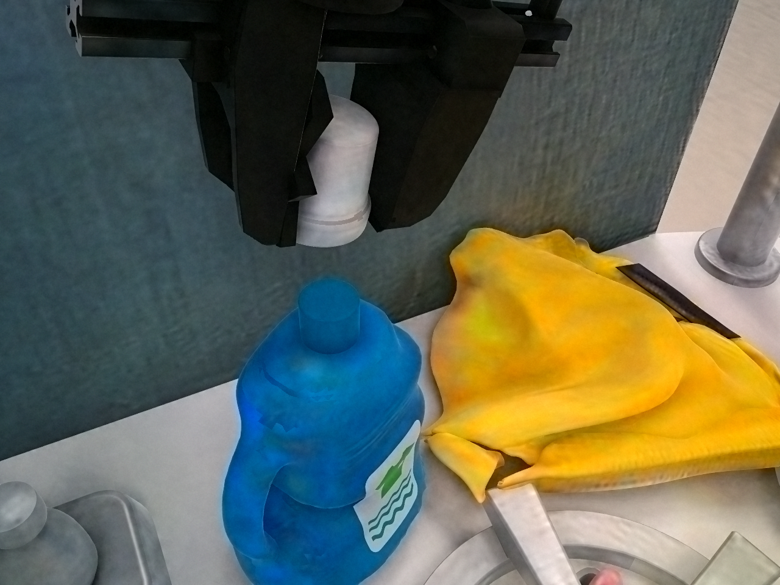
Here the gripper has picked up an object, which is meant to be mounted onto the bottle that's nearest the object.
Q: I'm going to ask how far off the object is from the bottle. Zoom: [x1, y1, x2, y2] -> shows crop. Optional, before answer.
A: [190, 30, 530, 370]
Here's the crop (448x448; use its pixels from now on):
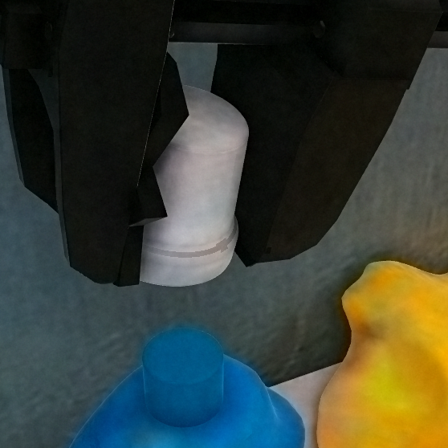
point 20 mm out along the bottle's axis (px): x=179, y=272
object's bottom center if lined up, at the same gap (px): x=178, y=235
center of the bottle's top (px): x=182, y=354
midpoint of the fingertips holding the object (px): x=158, y=240
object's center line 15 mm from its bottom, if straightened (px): x=155, y=162
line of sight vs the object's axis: 53.4°
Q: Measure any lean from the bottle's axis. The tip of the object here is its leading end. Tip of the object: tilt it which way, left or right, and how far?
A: 13.2° to the right
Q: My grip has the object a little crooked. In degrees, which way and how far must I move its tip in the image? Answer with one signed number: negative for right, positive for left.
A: -13.2°
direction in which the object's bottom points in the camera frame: [-0.26, 0.71, 0.66]
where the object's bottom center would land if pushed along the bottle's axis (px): x=165, y=357
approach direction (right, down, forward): [-0.04, 0.72, 0.70]
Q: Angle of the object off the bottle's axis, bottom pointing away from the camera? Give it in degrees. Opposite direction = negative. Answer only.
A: -0.1
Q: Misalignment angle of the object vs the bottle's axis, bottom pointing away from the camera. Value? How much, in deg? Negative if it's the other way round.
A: -0.1
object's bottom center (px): x=159, y=239
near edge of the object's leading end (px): x=161, y=287
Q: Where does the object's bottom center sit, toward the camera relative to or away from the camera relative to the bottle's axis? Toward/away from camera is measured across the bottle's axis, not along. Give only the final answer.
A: toward
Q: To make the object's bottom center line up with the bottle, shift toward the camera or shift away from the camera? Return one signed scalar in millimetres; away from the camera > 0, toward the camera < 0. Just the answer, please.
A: 1
